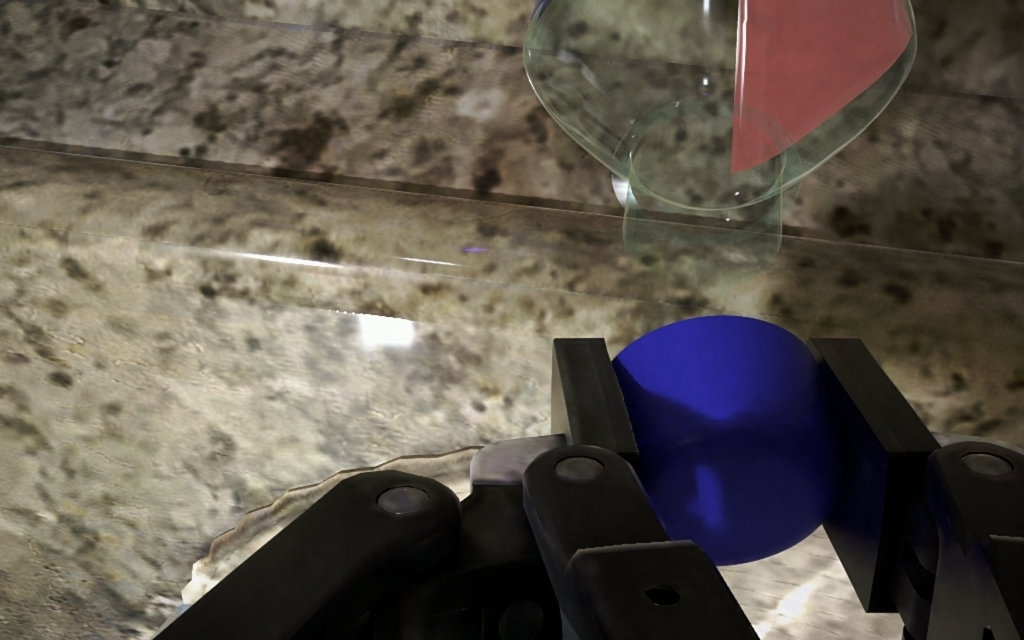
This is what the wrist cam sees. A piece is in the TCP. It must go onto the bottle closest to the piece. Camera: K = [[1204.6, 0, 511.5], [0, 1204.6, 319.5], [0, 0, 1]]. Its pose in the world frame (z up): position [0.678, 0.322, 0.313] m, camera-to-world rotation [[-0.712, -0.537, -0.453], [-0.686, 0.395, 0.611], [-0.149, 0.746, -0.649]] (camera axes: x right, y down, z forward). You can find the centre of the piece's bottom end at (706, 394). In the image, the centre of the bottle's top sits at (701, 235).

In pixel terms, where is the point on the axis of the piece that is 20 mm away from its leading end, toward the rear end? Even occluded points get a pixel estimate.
(729, 510)
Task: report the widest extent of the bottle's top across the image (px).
161 px
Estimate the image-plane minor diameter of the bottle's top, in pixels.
114 px
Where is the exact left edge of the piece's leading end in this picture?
(594, 401)
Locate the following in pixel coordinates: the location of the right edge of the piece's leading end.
(819, 387)
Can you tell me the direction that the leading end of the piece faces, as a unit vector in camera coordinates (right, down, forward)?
[-0.03, -0.69, 0.72]
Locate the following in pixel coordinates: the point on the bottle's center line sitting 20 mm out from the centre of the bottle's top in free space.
(695, 328)
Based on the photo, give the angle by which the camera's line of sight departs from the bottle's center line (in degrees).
44°
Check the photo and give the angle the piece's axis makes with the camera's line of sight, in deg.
48°
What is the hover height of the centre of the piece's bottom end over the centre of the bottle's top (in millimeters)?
35.4 mm
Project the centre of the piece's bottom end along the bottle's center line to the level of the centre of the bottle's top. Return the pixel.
(716, 218)
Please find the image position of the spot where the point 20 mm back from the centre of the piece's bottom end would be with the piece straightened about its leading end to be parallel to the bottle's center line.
(699, 517)
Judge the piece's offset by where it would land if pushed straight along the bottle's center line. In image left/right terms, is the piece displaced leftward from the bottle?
No
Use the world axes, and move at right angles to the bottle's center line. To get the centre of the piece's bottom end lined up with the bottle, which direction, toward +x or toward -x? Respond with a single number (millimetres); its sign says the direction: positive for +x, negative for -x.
-1.5
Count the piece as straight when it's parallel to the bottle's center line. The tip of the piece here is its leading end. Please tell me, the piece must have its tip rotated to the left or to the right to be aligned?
To the right.
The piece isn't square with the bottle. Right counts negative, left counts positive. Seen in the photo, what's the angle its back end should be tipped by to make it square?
10°
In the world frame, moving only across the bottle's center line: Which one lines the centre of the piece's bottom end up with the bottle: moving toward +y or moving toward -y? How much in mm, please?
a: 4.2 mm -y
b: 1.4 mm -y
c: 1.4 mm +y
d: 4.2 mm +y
d
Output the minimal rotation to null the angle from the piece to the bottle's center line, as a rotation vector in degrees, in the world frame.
[-11, 4, 0]
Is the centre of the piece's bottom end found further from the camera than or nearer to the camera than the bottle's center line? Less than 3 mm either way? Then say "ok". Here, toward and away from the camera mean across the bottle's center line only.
nearer
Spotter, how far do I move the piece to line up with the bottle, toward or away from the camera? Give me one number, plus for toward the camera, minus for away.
-3.9 mm
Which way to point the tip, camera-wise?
Toward the camera.
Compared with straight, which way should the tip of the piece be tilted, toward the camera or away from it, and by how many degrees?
Toward the camera, 4°
